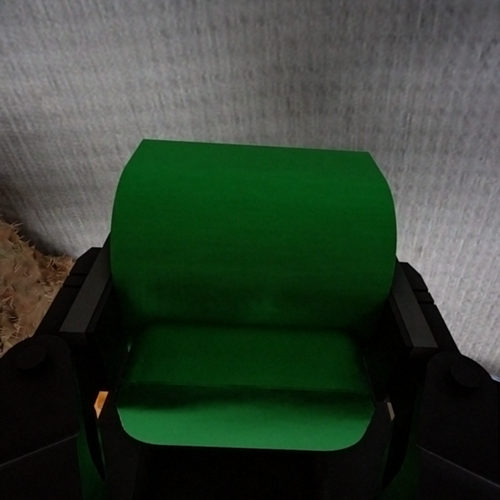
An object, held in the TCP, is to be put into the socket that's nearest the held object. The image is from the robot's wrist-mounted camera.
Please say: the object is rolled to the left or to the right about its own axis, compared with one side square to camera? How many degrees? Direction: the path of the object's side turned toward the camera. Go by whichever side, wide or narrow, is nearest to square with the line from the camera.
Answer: right, 2 deg
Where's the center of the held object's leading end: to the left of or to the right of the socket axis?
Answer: right
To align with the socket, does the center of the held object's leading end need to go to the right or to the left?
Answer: left
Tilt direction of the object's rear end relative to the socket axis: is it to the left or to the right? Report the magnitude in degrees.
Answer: 0 deg
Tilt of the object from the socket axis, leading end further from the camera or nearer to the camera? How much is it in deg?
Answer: nearer, 1 deg
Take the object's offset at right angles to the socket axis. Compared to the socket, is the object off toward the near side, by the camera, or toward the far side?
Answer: Toward the far side, 6 mm.
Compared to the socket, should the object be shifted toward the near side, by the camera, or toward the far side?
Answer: Toward the near side, 6 mm.
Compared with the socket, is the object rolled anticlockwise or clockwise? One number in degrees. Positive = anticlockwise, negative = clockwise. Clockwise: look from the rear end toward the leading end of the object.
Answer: +3
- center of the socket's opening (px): [236, 429]
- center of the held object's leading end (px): [244, 361]
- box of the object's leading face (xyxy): [137, 296, 349, 452]
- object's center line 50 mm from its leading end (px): [254, 228]
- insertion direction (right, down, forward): [-0.06, 0.79, 0.61]
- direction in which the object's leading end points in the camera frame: [-0.06, 0.80, 0.60]
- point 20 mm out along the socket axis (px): [238, 399]
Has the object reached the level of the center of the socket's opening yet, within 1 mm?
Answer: no
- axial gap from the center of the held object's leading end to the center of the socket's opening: 32 mm
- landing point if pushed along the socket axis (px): [240, 414]
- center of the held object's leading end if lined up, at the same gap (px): [240, 376]
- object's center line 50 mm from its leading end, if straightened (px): [254, 229]
